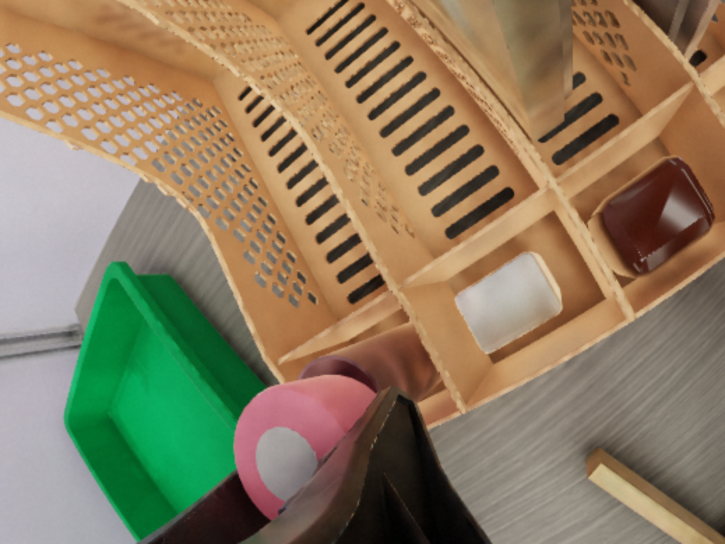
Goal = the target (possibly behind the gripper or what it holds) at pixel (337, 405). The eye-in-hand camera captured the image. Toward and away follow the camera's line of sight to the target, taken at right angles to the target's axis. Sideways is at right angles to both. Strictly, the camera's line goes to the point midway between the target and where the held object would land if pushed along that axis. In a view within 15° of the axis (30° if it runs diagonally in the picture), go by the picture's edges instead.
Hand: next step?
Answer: Tilt the gripped object's tail end 7 deg down in the image, pivoting on its leading end. Shift the gripped object 11 mm up in the image and 14 mm away from the camera. Then push it straight on.
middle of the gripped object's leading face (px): (336, 443)
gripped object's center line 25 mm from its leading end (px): (286, 465)
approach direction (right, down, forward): [0.50, -0.03, 0.86]
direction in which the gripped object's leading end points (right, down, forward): [0.55, 0.08, 0.83]
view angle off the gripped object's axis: 36 deg
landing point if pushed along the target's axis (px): (378, 411)
